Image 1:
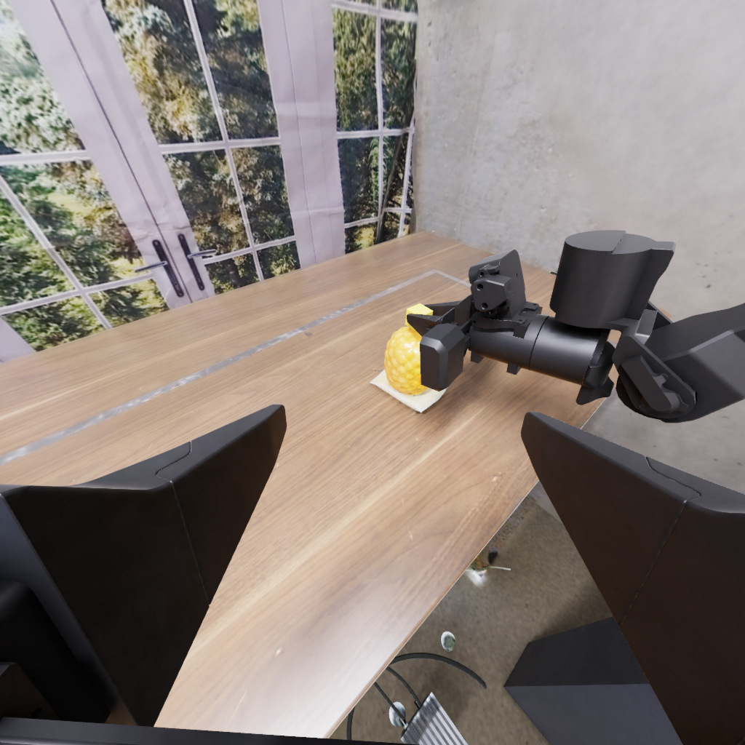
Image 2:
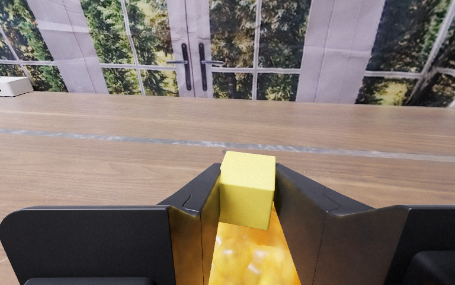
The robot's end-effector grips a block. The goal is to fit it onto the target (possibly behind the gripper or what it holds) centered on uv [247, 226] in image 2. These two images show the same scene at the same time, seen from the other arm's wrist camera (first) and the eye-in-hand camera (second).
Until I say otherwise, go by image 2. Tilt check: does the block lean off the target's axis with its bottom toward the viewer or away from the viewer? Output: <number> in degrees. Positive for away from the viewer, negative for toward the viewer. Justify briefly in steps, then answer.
Bottom at (245, 206)
20 mm back along its center line: (247, 175)
If it were straight, that would be at (246, 175)
The difference has a component of 0.3 px toward the viewer
At about 1.35 px/mm, that's 0.3 / 1.35 = 0.2 mm
Its back end leans asin(0.2 / 20) = 1° that way, so its bottom points away from the viewer
So: 1
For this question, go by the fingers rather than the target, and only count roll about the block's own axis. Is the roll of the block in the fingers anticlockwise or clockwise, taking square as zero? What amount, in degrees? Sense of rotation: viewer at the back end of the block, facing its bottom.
clockwise, 12 degrees
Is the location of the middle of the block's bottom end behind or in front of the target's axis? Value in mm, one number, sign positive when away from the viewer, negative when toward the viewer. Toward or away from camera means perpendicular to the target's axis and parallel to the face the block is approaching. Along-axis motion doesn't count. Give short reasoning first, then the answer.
Image 2: bottom at (245, 206), target at (247, 226)
Image 1: bottom at (417, 325), target at (419, 332)
Let g be the gap along the axis, d the offset away from image 2's camera, and s the offset to the right in image 2
s ≈ -1.7 mm
In image 2 it looks 9.4 mm out along the axis: 0.64 g + 0.77 d + 0.01 s = 9.4
In image 1 it looks -3.4 mm across the axis (right is positive): -0.8 d + 0.6 s = -3.4
Solving: g = 11.1 mm, d = 3.0 mm
So: 3.0
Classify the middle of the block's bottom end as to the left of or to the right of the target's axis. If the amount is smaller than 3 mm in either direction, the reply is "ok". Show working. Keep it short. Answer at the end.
Bottom at (245, 206), target at (247, 226)
Gap along the axis ≈ 11.3 mm
Pushed straight on, it lands at (244, 222)
Its miss has a component of 3.3 px to the left
Scale that way ≈ 1.91 px/mm
Offset = 3.3 / 1.91 = 1.7 mm
So: ok
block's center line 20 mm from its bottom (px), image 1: (419, 312)
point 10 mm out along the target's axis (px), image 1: (420, 326)
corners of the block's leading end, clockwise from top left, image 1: (404, 324), (417, 318), (430, 326), (417, 333)
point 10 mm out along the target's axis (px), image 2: (248, 213)
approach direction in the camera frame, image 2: [0.01, 0.87, 0.49]
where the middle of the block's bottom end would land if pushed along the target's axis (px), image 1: (416, 332)
